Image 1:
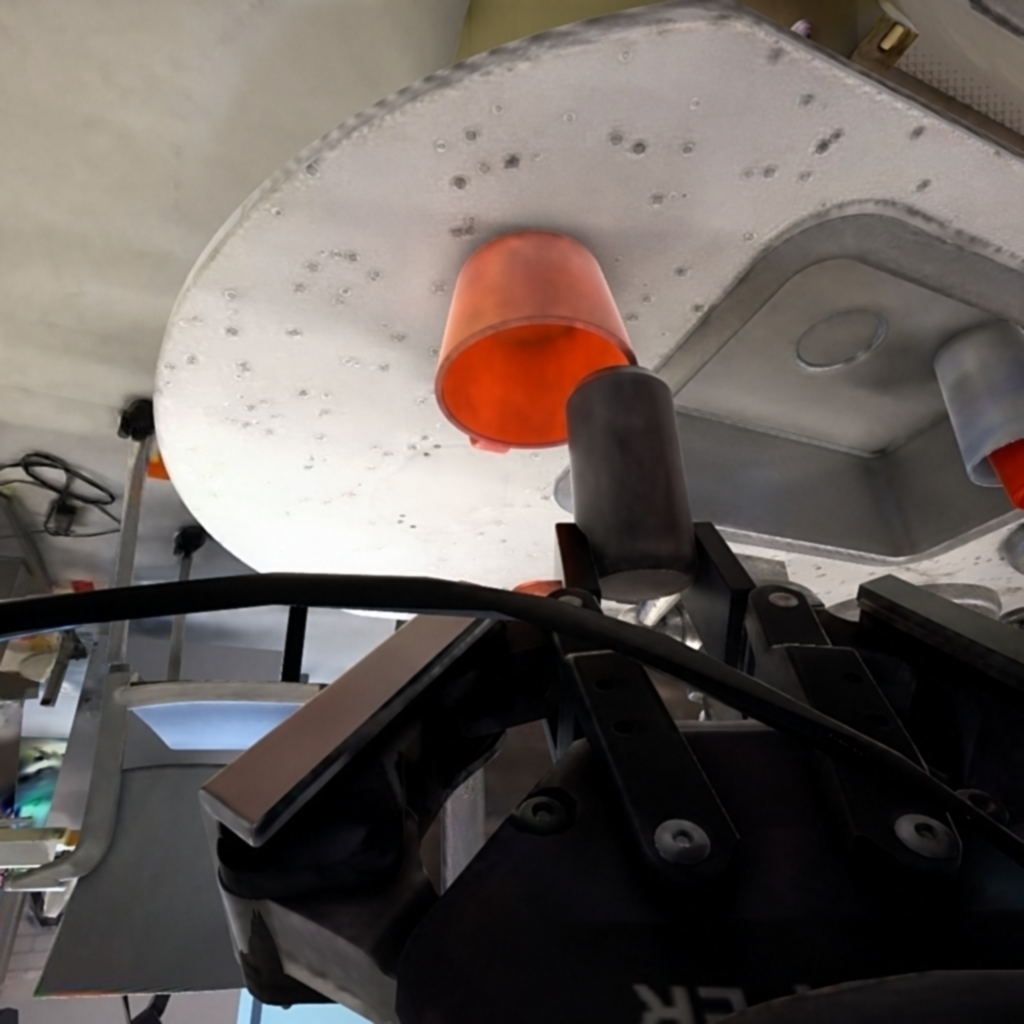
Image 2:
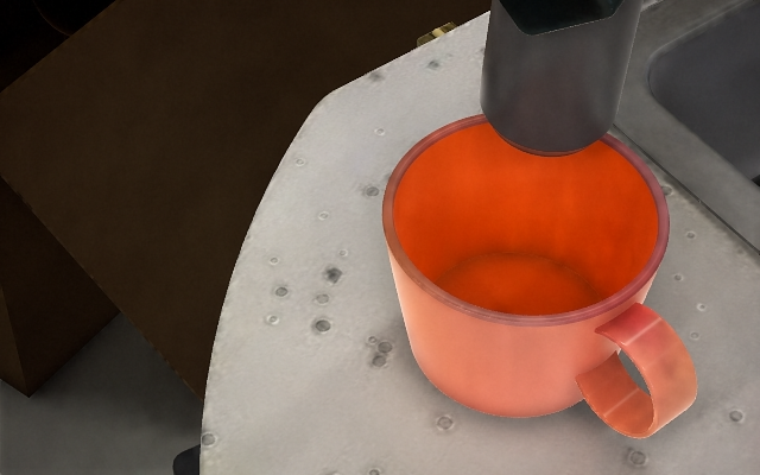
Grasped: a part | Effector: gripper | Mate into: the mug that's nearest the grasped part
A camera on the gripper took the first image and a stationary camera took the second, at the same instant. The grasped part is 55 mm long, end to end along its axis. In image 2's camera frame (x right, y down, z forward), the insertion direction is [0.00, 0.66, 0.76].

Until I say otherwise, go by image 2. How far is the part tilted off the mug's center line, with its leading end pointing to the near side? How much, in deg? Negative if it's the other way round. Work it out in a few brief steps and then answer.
Leading end at (545, 113)
20 mm back along its center line: (558, 44)
If it were straight, that would be at (553, 41)
The difference has a component of 2.2 px to the near side
At about 3.48 px/mm, that's 2.2 / 3.48 = 0.6 mm
Its rear end leans asin(0.6 / 20) = 2° that way, so its leading end points to the far side
Final answer: -2

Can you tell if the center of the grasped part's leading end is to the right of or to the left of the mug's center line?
right

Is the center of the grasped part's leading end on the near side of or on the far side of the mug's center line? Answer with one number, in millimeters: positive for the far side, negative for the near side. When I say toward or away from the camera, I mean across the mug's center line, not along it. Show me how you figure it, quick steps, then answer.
Image 2: leading end at (545, 113), mug at (525, 210)
Image 1: leading end at (616, 391), mug at (537, 392)
Let g be the gap along the axis, d the offset away from image 2's camera, and s the offset to the right in image 2
s ≈ 2.0 mm
In image 2 it looks 20.1 mm out along the axis: 0.67 g + 0.74 d = 20.1
In image 1 it looks 1.5 mm out along the axis: 0.78 g - 0.2 d + 0.59 s = 1.5
Solving: g = 6.0 mm, d = 21.7 mm
Final answer: 21.7
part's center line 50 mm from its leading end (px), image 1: (637, 567)
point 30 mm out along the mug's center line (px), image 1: (543, 484)
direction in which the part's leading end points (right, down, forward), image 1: [-0.03, -0.91, 0.42]
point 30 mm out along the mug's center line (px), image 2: (536, 103)
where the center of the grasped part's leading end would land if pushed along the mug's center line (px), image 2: (543, 133)
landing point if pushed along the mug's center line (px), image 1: (614, 374)

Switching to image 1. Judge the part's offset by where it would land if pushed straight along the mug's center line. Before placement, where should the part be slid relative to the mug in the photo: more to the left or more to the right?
It should be slid more to the left.

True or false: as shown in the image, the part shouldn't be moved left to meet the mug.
False

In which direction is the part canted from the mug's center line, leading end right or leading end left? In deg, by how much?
right, 1°

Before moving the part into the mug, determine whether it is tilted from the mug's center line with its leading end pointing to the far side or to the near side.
near side
